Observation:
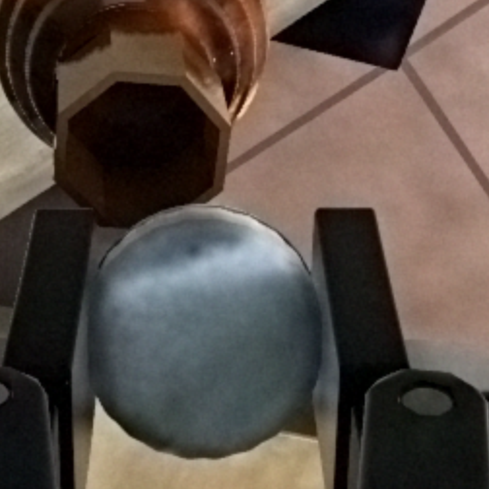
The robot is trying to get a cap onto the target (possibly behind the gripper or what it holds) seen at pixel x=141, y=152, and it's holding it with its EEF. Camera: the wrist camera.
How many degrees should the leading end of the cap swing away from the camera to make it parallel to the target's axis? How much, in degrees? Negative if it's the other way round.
-26

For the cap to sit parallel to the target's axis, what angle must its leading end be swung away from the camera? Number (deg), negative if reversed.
-26

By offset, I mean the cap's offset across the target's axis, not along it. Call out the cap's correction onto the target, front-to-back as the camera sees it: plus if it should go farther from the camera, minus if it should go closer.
-15.3 mm

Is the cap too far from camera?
Yes

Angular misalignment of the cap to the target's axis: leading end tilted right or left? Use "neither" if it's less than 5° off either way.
neither
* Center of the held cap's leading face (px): (202, 321)
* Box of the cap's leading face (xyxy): [85, 204, 319, 436]
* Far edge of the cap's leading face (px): (216, 437)
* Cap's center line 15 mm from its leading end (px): (204, 336)
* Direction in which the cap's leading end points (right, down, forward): [-0.04, -0.07, 1.00]
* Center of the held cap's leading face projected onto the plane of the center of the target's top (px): (191, 248)
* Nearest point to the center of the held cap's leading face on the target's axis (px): (148, 220)
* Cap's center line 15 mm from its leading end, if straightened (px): (212, 389)
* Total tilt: 26°
